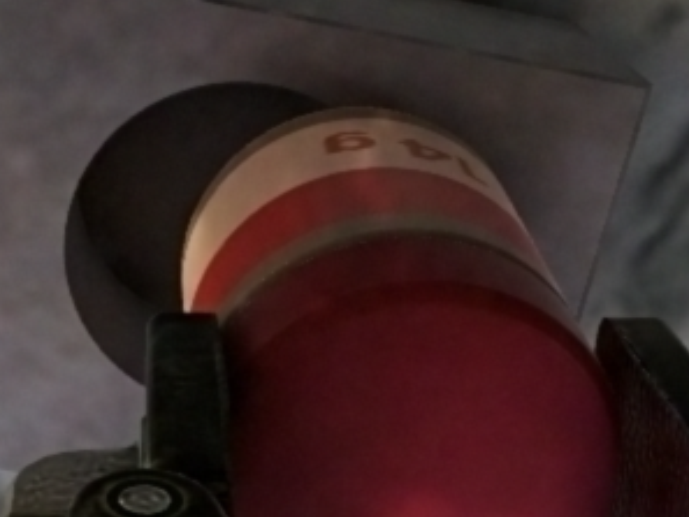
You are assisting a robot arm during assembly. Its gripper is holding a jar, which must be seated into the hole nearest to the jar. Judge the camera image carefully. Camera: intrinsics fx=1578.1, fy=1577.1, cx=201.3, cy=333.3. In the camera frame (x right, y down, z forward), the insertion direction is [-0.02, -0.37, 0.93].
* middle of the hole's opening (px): [236, 252]
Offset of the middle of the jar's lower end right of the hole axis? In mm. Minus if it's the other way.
14.0
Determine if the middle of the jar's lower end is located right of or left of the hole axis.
right
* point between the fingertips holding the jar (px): [394, 388]
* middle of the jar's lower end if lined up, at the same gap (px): [237, 260]
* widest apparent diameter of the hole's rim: 345 px
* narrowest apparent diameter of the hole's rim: 326 px
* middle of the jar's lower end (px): [347, 259]
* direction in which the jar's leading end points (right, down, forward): [-0.04, -0.46, 0.89]
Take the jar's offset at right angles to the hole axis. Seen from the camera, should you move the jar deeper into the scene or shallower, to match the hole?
Shallower
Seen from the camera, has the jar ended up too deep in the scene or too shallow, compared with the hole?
Too deep
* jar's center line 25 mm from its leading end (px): [373, 349]
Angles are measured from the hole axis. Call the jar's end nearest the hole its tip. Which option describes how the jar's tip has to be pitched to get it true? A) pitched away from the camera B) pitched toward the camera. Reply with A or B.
A
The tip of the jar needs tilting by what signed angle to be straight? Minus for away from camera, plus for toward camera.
-6°
